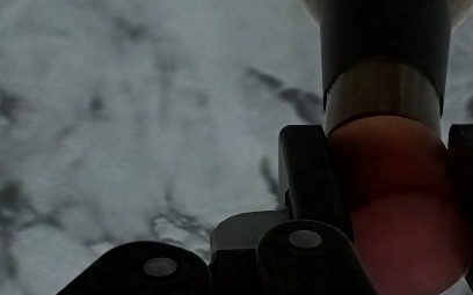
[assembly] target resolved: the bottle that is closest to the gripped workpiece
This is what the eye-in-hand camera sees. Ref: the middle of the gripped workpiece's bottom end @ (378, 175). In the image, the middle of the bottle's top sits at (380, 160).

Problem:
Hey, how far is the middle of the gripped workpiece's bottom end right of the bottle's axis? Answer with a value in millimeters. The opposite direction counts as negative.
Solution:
-0.4
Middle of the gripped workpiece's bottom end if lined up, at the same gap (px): (380, 175)
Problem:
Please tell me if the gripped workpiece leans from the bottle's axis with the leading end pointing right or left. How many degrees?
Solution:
Left, 10.1 deg
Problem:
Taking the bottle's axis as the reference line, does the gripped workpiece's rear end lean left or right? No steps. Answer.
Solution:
Right
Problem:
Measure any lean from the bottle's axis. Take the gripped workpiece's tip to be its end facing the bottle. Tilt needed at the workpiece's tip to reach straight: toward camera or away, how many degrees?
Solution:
Toward, 2.1°
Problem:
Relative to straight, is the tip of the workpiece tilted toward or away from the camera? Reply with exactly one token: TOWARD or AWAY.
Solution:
AWAY
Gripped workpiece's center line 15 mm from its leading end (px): (393, 232)
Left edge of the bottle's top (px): (319, 157)
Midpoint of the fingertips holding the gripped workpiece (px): (379, 176)
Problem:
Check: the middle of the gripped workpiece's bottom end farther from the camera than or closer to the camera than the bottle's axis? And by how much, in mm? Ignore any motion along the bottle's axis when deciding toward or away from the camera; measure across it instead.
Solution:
Closer, 0.1 mm
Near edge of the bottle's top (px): (382, 111)
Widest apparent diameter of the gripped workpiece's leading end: 146 px
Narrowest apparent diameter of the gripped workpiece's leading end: 115 px
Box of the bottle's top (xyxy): [320, 111, 442, 206]
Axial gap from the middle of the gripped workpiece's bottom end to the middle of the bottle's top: 4.3 mm
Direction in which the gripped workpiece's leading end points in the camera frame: [0.01, -0.47, 0.88]
